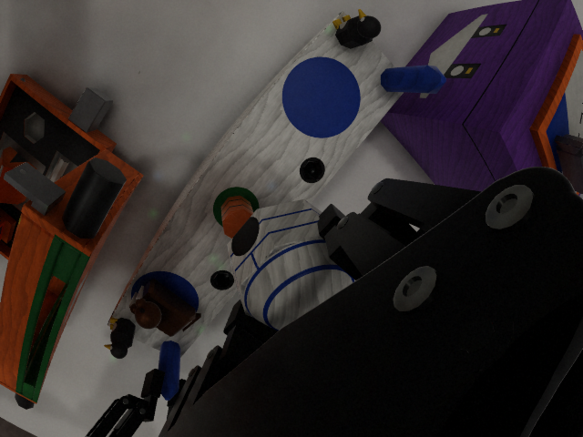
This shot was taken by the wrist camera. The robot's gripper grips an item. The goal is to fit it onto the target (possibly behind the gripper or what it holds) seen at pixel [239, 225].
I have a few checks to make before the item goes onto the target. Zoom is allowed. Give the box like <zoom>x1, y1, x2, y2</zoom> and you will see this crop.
<zoom>180, 160, 370, 350</zoom>
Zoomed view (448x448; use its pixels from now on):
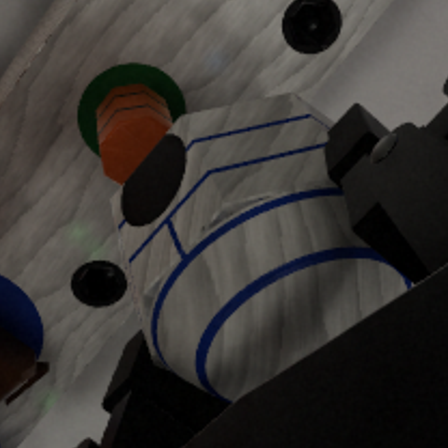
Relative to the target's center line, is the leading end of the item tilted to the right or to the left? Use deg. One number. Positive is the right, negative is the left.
-4
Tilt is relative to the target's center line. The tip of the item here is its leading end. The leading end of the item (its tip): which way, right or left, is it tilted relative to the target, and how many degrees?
Left, 4°
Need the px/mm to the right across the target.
5.2
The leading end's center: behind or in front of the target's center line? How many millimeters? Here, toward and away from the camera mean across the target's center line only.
In front, 0.6 mm
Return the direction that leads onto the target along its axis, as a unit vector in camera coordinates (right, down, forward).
[-0.25, -0.38, 0.89]
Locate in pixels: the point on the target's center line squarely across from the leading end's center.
(159, 239)
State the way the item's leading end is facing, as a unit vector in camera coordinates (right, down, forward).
[-0.35, -0.55, 0.76]
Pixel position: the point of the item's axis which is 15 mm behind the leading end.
(277, 277)
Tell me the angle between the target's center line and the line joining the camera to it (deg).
24°
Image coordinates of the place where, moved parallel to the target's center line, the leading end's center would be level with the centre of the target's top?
(205, 131)
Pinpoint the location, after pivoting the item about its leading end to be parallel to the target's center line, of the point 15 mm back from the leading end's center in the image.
(266, 261)
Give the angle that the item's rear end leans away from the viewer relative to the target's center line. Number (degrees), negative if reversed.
13
